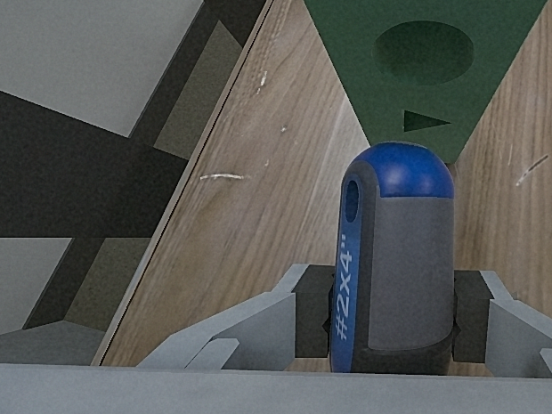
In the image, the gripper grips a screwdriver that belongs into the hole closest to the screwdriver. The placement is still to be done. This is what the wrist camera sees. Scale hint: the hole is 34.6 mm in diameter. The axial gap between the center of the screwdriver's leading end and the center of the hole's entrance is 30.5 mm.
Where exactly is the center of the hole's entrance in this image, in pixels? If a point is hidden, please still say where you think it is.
[422, 58]

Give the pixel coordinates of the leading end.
[400, 144]

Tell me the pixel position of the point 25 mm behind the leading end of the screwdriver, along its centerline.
[396, 227]

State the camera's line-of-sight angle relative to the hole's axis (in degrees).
54

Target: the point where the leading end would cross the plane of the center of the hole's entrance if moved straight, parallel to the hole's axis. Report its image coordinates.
[404, 60]

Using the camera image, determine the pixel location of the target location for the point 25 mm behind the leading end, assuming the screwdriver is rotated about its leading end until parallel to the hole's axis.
[396, 227]

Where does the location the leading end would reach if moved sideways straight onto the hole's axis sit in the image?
[420, 143]

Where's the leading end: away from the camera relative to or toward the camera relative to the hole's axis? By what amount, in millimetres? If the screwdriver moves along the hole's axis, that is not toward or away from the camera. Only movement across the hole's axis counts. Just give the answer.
1.3 mm away

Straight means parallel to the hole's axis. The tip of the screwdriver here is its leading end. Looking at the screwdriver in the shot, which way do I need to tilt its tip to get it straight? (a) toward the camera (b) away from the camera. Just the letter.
b

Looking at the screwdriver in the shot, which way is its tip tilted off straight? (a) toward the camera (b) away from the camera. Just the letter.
a

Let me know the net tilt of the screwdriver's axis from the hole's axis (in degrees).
7
